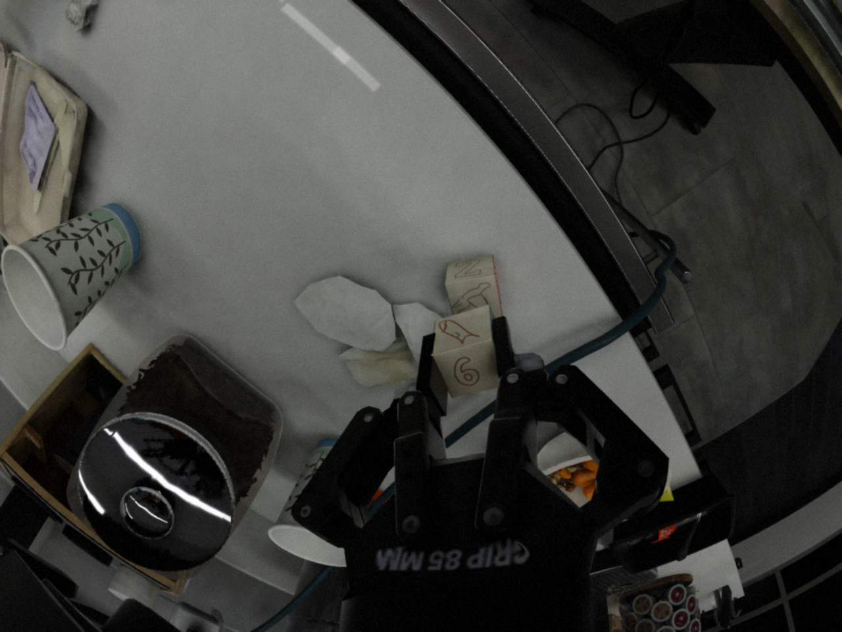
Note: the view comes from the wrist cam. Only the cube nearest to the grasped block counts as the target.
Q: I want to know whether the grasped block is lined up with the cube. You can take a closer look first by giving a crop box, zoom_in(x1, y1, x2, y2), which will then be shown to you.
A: zoom_in(420, 260, 570, 410)
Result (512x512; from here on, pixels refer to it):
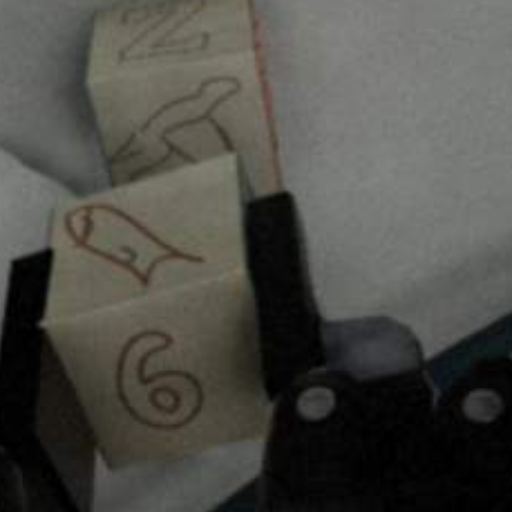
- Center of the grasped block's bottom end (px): (175, 253)
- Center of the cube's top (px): (186, 139)
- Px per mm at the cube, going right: 5.6
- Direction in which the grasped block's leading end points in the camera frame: [0.11, -0.55, 0.83]
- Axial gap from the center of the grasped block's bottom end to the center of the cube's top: 31.4 mm
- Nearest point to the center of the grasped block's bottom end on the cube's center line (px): (185, 244)
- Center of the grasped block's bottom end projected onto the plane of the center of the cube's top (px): (177, 147)
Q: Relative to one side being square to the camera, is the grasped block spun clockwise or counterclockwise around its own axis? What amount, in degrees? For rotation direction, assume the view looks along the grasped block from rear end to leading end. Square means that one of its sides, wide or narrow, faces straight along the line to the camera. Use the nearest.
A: Counterclockwise, 19°
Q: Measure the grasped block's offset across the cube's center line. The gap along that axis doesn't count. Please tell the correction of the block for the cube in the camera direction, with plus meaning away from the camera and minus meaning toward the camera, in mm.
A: -1.6 mm
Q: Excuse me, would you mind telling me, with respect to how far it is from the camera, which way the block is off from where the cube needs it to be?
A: Too far from the camera
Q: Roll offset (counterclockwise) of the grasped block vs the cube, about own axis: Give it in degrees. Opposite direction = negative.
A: 9
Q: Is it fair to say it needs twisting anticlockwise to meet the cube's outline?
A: No
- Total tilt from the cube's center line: 1°
